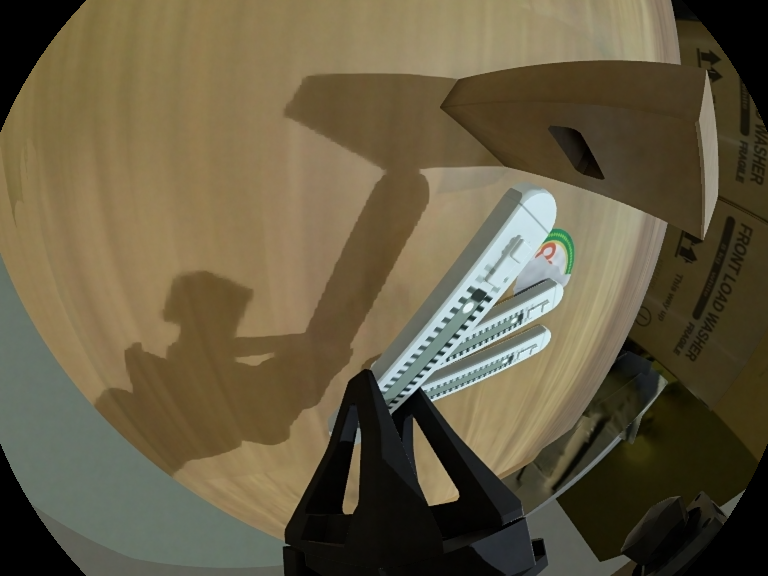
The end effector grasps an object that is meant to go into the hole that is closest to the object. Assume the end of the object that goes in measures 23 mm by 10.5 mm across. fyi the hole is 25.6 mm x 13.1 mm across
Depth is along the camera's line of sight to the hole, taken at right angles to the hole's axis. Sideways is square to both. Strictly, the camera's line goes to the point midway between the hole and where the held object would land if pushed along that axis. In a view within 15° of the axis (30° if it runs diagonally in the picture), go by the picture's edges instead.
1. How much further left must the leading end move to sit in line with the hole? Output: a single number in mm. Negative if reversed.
-4
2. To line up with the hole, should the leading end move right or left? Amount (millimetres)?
right, 4 mm
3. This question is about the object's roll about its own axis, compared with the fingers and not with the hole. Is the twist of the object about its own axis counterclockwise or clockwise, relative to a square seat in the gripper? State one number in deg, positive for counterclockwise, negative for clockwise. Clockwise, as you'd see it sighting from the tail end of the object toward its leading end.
0
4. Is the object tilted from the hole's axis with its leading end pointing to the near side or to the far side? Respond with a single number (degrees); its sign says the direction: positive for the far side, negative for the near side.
-4
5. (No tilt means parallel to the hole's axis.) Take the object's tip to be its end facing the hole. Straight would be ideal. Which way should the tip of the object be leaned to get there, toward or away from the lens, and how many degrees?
Away from the lens, 4°
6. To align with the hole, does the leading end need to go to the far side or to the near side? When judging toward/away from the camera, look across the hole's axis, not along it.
near side
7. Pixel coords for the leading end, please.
(544, 190)
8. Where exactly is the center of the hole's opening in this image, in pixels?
(577, 153)
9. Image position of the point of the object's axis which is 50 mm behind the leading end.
(463, 297)
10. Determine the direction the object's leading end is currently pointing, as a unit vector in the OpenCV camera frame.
[0.54, -0.76, -0.36]
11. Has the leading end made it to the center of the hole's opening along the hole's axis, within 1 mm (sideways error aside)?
no
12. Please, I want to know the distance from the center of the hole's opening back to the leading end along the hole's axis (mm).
14 mm
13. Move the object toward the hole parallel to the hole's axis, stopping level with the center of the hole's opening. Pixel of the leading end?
(560, 161)
